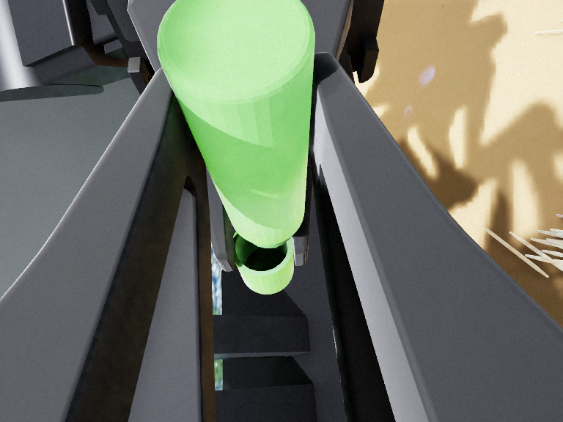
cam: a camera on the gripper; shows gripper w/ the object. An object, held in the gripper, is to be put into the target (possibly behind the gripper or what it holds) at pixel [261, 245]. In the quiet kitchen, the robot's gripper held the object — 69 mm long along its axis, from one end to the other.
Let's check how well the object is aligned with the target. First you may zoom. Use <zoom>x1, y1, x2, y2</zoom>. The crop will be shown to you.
<zoom>150, 90, 400, 340</zoom>
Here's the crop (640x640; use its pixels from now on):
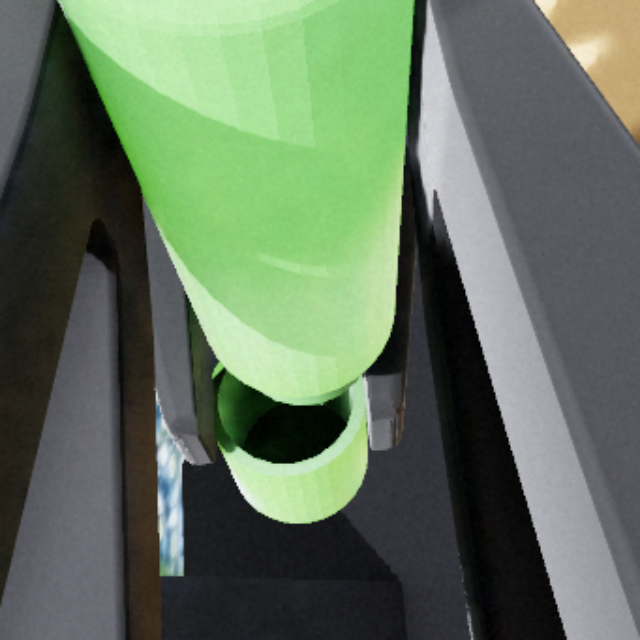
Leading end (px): [304, 339]
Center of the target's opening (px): [285, 397]
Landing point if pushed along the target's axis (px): [311, 383]
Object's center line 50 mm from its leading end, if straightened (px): [254, 30]

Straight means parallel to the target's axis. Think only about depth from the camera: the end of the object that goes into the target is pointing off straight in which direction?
Away from the camera

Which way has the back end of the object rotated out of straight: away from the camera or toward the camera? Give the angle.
Toward the camera, 4°

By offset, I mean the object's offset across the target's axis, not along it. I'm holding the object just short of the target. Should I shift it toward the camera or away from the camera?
I should shift it toward the camera.

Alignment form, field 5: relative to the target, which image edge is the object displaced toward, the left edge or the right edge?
Right edge

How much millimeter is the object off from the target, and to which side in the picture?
3.3 mm to the right
